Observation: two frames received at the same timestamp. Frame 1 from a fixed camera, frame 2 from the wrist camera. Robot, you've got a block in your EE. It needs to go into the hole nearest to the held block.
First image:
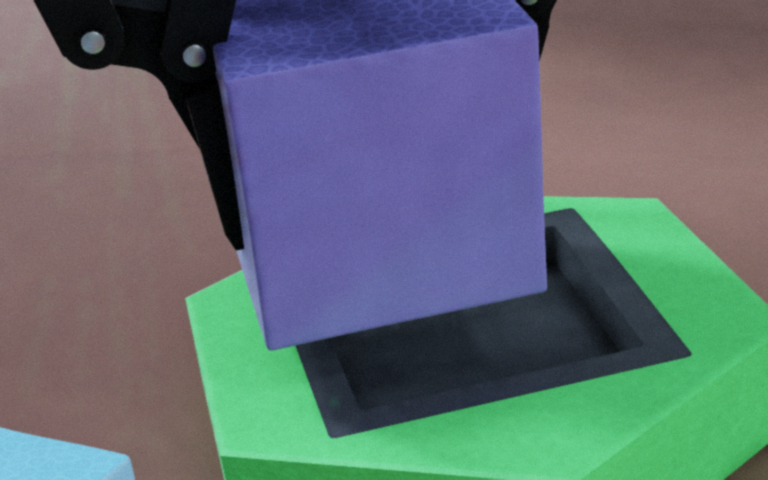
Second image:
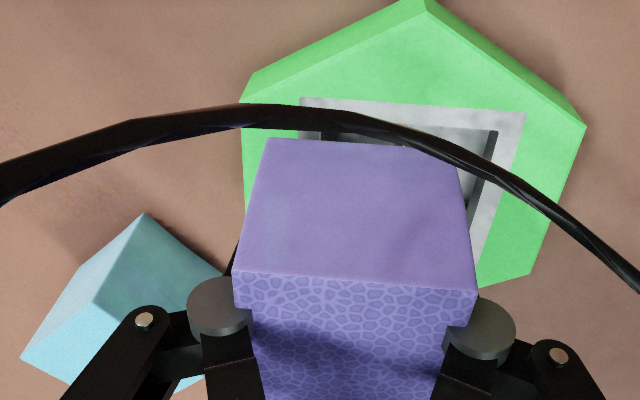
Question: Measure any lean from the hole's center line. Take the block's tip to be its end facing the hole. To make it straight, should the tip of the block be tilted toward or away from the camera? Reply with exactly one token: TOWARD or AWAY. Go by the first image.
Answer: TOWARD

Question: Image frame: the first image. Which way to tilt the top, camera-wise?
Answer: Away from the camera.

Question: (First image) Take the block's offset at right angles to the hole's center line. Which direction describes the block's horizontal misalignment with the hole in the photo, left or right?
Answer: Left
